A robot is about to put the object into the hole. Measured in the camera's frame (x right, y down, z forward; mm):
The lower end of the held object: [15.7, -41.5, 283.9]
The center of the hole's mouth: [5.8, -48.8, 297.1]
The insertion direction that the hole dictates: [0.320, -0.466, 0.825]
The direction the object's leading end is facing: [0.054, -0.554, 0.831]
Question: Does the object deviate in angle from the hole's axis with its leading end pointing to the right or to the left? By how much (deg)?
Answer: Left, 16°
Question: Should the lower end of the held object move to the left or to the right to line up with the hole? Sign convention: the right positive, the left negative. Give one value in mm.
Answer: -14.2
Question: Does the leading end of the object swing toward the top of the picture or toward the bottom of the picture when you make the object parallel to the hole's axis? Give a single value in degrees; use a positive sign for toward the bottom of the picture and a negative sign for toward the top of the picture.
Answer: 4
